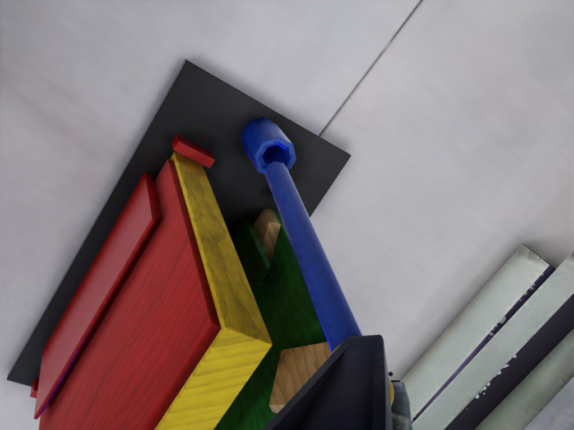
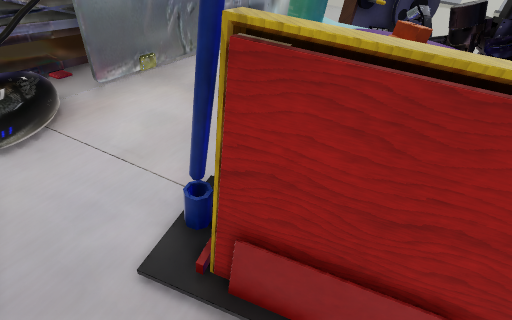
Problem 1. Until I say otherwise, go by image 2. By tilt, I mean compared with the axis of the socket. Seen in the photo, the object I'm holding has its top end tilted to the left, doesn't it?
No

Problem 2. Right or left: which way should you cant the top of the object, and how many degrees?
Left, 4 degrees

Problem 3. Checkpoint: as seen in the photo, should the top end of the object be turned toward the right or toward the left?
left

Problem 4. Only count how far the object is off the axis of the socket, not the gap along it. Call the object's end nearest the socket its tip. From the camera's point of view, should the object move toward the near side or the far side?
Toward the far side.

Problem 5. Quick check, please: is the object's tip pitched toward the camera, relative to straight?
No
